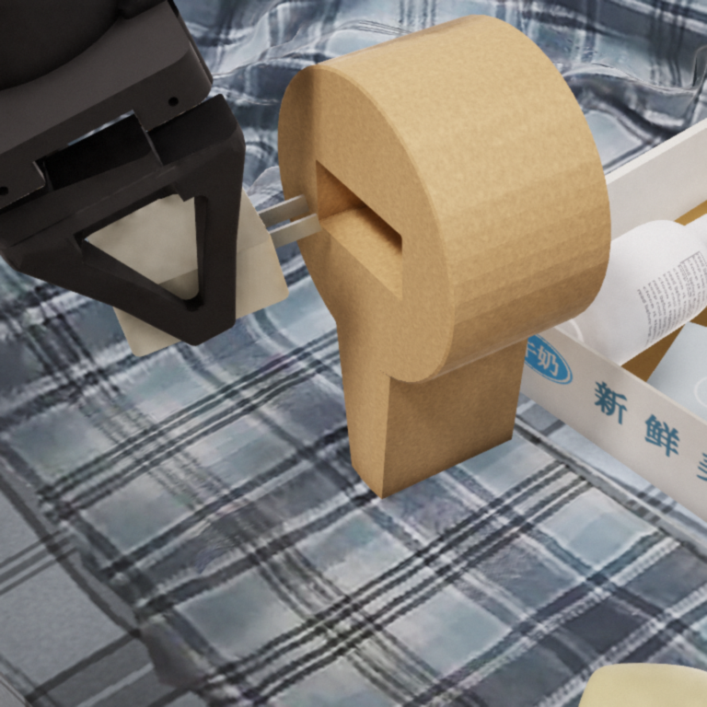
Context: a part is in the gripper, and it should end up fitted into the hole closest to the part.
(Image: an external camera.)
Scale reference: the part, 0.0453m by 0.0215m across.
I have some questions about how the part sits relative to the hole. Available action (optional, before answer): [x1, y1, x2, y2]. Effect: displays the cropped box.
[110, 30, 500, 420]
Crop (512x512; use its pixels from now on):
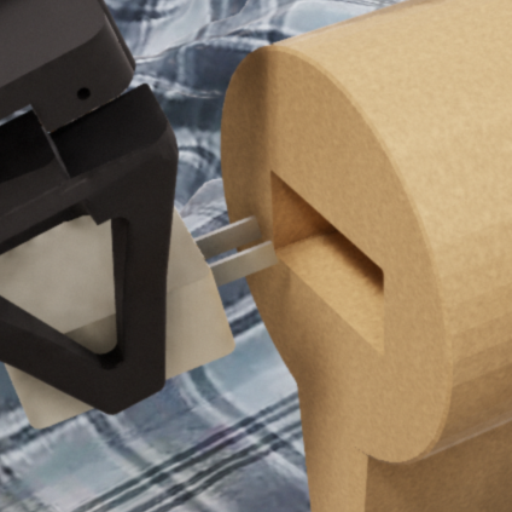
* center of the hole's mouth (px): (326, 261)
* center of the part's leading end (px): (266, 238)
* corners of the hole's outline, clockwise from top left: (270, 168), (383, 270), (383, 357), (274, 253)
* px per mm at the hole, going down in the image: 4.5
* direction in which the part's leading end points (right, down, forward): [0.92, -0.37, 0.11]
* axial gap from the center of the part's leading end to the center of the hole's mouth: 3 mm
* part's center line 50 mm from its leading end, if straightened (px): (70, 310)
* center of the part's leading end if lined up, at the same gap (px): (316, 265)
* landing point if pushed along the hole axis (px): (275, 235)

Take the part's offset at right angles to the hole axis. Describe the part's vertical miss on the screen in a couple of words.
Too far up

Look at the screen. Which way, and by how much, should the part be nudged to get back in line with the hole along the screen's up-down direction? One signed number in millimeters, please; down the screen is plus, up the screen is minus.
+9 mm

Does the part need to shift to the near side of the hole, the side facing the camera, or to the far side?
near

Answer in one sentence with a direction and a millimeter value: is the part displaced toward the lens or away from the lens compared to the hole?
It is displaced 21 mm away from the lens.

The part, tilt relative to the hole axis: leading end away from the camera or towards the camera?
towards

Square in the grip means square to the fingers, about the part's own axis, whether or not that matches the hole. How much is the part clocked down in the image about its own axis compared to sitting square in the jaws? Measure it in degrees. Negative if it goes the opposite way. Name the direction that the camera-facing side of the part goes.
-6

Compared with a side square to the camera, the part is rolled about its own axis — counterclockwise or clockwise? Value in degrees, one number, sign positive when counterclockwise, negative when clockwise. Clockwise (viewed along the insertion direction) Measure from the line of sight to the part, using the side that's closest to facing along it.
-32

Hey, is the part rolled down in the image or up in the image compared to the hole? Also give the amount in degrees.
up, 6 degrees

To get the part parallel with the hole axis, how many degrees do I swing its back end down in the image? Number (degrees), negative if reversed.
-1
